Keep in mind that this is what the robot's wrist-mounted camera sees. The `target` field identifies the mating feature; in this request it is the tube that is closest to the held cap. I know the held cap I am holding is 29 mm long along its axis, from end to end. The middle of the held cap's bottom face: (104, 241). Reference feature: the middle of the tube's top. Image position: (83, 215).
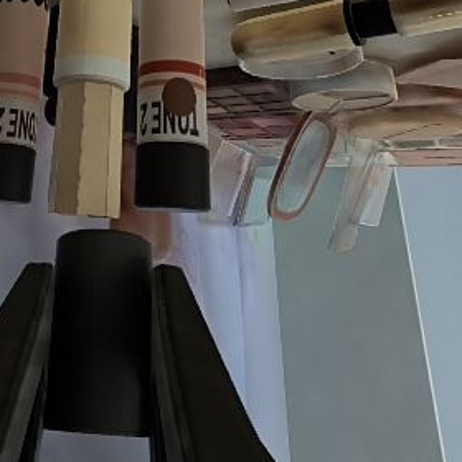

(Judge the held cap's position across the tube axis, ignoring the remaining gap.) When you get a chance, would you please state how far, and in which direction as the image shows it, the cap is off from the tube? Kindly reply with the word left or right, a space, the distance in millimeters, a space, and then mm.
right 4 mm
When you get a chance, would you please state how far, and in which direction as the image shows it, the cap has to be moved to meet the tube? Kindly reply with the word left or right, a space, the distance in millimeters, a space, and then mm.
left 4 mm
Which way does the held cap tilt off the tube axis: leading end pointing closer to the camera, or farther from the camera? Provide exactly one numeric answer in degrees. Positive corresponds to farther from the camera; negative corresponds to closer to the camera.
+14
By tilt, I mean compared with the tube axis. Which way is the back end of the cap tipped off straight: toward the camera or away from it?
The back end is tipped toward the camera.
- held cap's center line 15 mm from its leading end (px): (101, 331)
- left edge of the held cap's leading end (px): (57, 238)
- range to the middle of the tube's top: 11.2 cm
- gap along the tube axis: 4 mm
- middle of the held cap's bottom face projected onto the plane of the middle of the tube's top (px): (105, 217)
